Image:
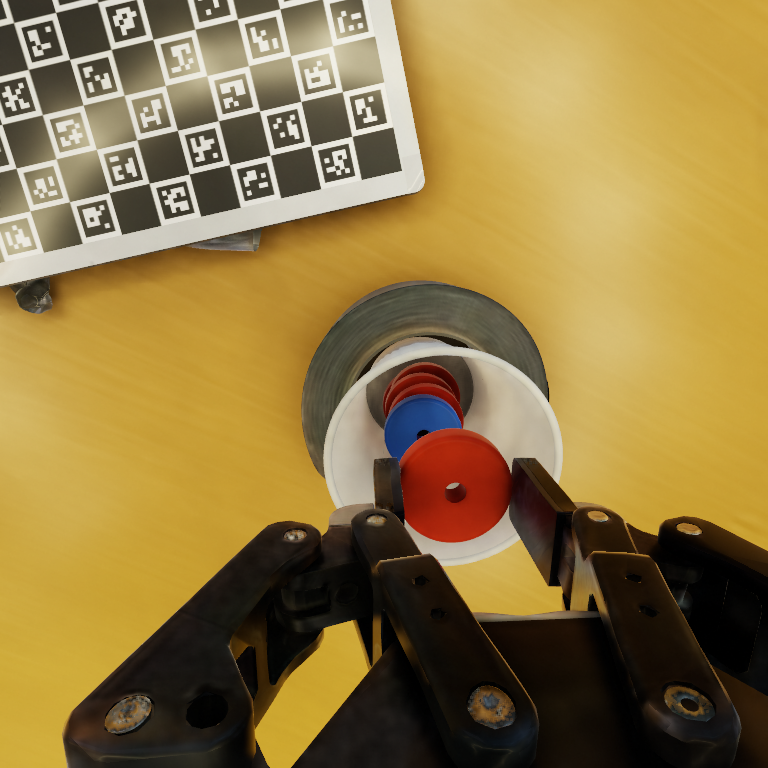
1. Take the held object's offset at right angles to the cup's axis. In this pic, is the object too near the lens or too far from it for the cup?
Too near
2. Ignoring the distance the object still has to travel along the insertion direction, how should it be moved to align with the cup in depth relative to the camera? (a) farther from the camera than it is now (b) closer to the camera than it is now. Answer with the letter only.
a
